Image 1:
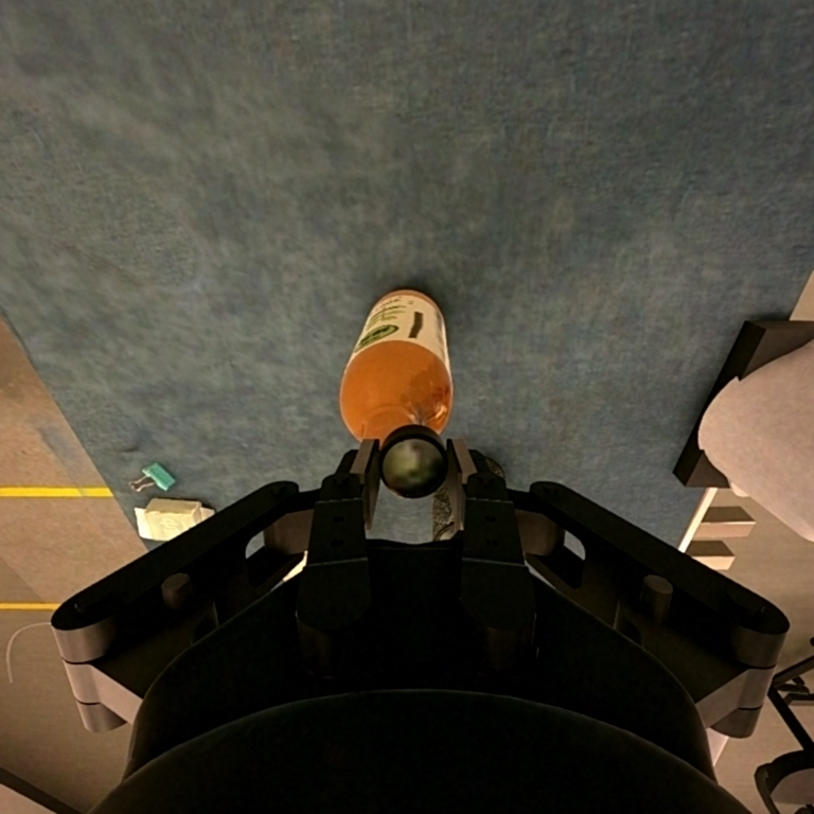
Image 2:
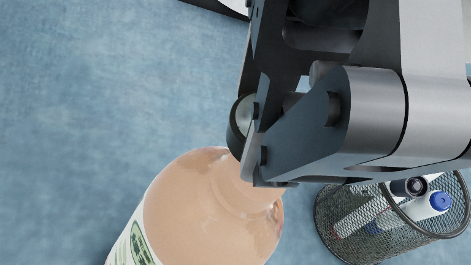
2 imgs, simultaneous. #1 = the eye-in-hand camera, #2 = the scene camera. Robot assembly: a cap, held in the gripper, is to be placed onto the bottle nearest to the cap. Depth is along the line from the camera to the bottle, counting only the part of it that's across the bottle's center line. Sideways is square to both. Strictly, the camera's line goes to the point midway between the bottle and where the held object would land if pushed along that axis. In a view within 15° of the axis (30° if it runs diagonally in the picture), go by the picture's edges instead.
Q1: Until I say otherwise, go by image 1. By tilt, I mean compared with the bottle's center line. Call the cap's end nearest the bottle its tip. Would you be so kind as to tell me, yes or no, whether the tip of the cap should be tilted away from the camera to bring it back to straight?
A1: No
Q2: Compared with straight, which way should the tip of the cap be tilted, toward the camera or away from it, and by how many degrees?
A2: Toward the camera, 16°
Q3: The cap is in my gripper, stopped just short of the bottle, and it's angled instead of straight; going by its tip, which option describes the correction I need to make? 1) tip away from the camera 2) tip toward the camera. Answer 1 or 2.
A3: 2
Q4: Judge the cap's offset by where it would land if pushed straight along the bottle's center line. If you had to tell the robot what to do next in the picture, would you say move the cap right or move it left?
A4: I'd say move it left.
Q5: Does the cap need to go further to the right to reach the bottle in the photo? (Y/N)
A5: N
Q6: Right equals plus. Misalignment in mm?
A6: 11.3 mm
